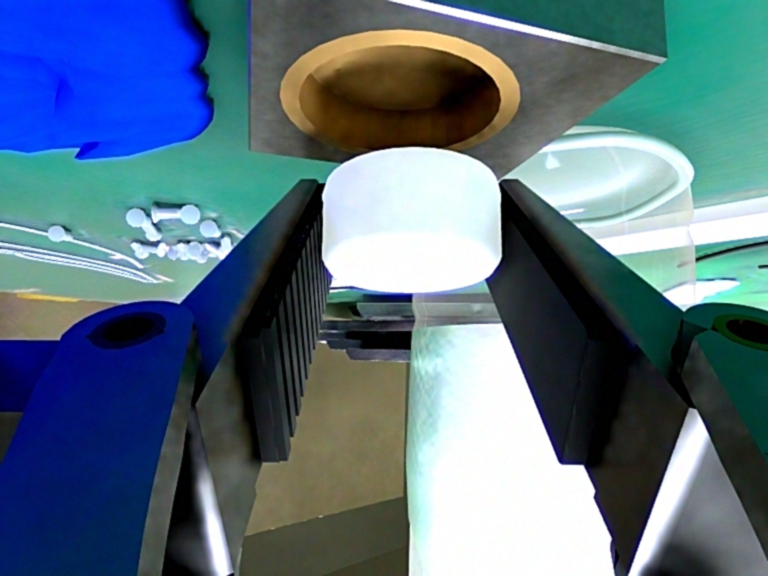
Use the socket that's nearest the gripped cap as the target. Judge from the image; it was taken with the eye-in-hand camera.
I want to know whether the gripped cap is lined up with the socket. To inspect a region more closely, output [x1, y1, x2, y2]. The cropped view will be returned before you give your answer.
[120, 0, 490, 370]
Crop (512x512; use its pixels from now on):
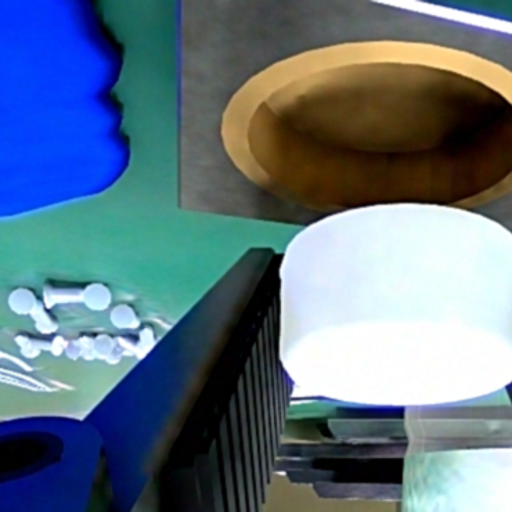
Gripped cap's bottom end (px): (401, 267)
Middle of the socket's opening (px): (386, 151)
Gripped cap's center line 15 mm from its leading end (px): (402, 362)
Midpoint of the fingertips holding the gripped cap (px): (398, 312)
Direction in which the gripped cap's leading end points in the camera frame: [0.01, -0.97, 0.26]
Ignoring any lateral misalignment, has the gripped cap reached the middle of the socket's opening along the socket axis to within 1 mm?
No
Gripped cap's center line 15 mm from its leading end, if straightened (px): (399, 365)
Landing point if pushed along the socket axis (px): (403, 192)
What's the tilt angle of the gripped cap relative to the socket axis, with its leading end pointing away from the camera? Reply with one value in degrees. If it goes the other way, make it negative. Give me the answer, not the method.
+6
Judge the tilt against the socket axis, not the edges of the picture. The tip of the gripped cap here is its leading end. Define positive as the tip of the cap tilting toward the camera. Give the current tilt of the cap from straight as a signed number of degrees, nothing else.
-6
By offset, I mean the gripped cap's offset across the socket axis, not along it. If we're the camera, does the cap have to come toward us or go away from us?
toward us
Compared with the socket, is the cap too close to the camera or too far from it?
Too far
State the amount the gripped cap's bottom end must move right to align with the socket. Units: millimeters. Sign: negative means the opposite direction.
-3
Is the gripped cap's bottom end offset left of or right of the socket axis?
Right
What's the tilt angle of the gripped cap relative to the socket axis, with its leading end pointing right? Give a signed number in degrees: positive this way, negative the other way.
-1
